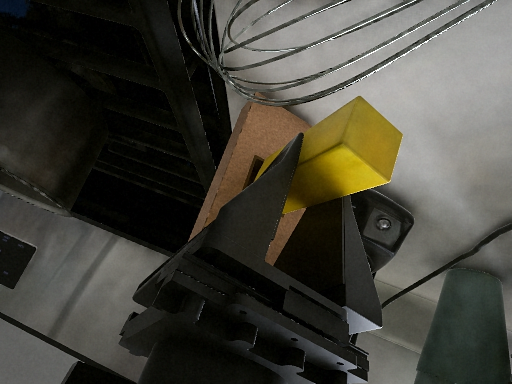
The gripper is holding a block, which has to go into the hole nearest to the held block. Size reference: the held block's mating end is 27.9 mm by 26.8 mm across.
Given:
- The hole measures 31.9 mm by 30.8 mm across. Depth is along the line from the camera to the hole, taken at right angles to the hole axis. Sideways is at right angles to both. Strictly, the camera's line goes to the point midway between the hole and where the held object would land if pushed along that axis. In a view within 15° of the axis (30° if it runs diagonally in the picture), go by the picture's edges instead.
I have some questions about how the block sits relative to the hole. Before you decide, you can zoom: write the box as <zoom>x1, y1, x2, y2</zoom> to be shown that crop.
<zoom>170, 70, 430, 330</zoom>
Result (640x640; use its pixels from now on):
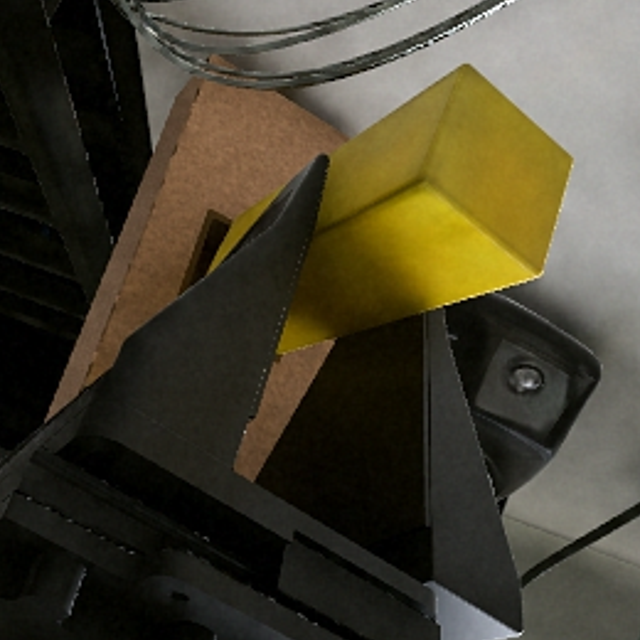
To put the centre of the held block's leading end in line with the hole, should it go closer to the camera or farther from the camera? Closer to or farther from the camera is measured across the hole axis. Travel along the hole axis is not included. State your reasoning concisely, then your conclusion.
Leading end at [256, 285], hole at [243, 285]
Gap along the axis ≈ 20.3 mm
Pushed straight in, it lands at [221, 303]
Its miss has a component of 27.7 px closer to the camera
Scale that way ≈ 2.96 px/mm
Offset = 27.7 / 2.96 = 9.4 mm
Answer: farther
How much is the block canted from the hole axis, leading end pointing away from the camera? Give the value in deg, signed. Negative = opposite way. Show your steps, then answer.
If it were straight, the block would be seen about 33° from end-on
It's seen about 33° from end-on
Its back end leans 33 - 33 = 0°
Answer: 0
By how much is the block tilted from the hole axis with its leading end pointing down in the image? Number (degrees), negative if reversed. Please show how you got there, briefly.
Leading end at [256, 285]
50 mm back along its center line: [380, 227]
If it were straight, that would be at [377, 224]
The difference has a component of 3.7 px down in the image
At about 4.96 px/mm, that's 3.7 / 4.96 = 0.7 mm
Its back end leans asin(0.7 / 50) = 1° that way, so its leading end points up in the image
Answer: -1
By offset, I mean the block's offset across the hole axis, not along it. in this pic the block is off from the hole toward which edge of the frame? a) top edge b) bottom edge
b
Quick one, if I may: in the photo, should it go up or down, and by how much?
Up, 1.6 mm
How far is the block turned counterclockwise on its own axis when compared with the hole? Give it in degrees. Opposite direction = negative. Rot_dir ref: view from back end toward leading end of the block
-8
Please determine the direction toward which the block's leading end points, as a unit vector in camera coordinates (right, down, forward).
[-0.45, 0.22, 0.87]
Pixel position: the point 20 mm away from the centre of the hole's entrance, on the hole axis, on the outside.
[279, 267]
